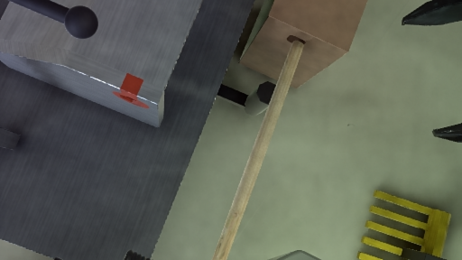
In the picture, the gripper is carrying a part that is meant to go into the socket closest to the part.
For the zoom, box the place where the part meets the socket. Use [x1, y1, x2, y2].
[250, 0, 350, 100]
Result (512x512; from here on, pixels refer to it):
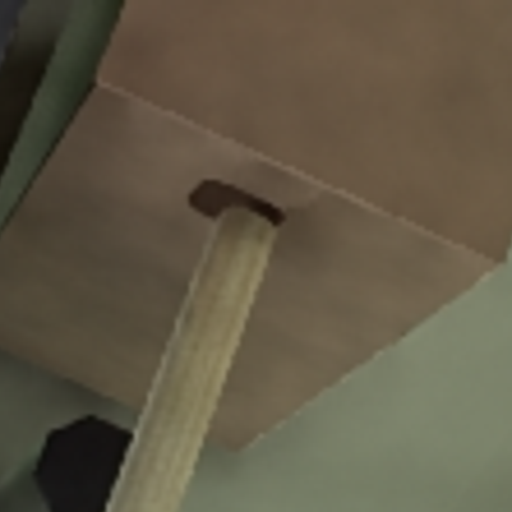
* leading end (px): (244, 230)
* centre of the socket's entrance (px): (235, 208)
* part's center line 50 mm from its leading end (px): (143, 504)
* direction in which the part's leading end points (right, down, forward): [0.32, -0.76, 0.56]
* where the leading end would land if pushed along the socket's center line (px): (254, 203)

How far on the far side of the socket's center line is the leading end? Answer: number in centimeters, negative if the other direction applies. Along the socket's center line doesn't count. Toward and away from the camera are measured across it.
-0.4

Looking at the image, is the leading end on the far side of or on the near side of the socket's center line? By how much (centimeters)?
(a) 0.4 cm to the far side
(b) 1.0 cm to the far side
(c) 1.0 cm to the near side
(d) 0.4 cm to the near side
d

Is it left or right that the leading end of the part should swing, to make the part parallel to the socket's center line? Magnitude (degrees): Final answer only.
right, 0.9°

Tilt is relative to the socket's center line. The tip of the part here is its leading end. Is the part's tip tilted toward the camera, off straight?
No.

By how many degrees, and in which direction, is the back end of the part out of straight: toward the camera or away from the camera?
24.2°, toward the camera
